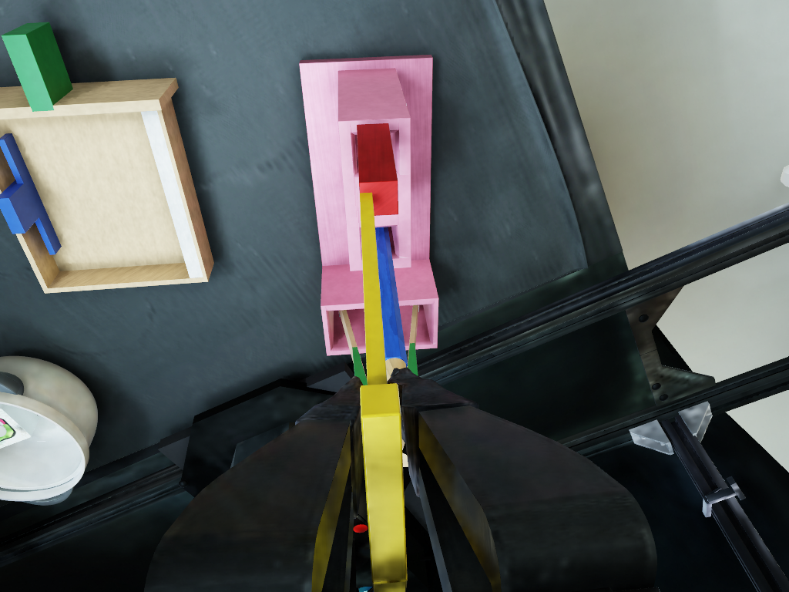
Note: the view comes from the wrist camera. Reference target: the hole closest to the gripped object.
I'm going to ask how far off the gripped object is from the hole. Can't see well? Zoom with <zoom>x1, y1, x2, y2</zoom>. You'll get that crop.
<zoom>320, 80, 440, 200</zoom>
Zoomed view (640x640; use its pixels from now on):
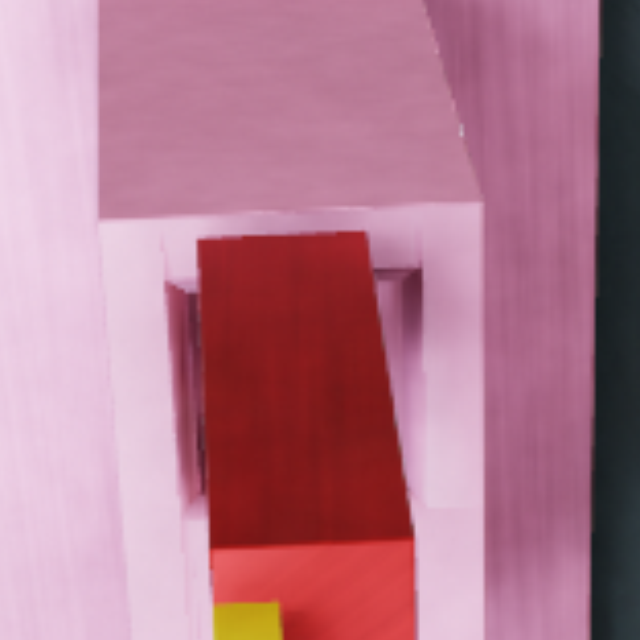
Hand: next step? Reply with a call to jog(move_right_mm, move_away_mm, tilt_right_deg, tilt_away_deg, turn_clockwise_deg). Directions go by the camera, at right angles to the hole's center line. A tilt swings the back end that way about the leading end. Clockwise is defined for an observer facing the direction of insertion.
jog(0.2, 8.1, 1, -1, 0)
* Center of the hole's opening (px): (298, 396)
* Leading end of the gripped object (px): (285, 315)
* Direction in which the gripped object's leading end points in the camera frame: [-0.07, -0.61, 0.79]
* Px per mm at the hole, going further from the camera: 10.5
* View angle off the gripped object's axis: 22°
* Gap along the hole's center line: 1.0 mm
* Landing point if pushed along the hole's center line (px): (284, 311)
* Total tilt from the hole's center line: 1°
